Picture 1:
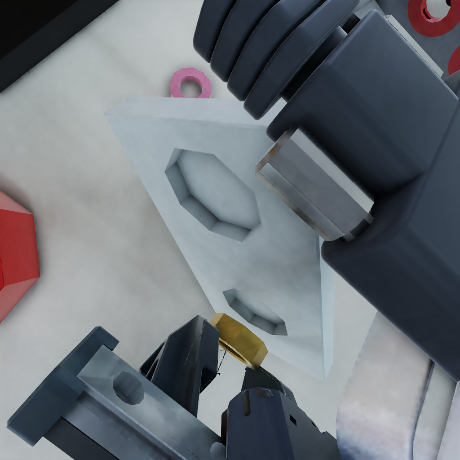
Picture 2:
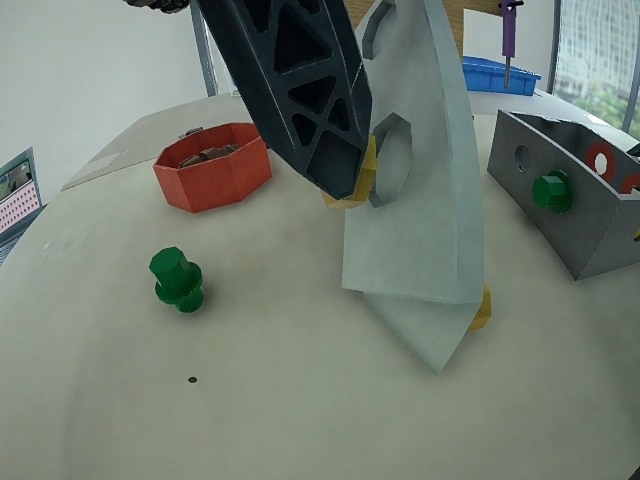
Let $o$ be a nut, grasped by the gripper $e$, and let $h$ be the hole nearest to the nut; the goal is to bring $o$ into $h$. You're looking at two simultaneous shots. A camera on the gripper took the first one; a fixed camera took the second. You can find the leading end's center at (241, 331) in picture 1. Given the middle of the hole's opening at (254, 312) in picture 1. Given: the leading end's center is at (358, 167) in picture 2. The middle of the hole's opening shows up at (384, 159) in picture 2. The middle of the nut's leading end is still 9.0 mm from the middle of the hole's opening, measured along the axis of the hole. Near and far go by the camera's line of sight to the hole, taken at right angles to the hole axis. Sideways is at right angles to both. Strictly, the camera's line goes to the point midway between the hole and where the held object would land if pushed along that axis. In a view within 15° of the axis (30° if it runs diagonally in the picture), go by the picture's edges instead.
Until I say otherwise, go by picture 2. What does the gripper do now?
Tilt the nut's rear end 5° up in the image, pivoting on its leading end. Shift the nut 5 mm up in the image. Then slide it straight in.
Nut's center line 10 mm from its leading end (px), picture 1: (229, 350)
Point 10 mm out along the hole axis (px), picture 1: (242, 331)
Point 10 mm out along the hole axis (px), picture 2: (359, 153)
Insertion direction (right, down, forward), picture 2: [0.94, 0.09, 0.32]
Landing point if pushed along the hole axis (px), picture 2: (381, 172)
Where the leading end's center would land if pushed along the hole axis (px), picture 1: (251, 315)
